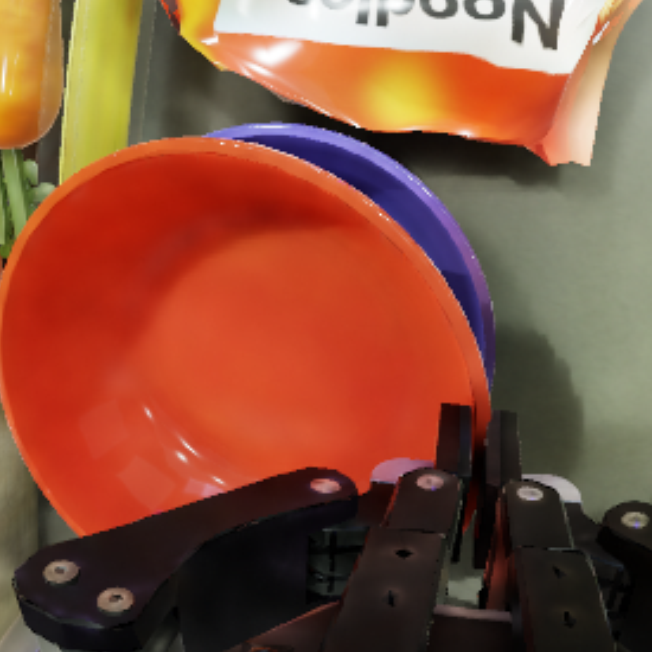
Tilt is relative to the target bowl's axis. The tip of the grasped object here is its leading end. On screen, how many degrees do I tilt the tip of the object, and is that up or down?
2.5°, down
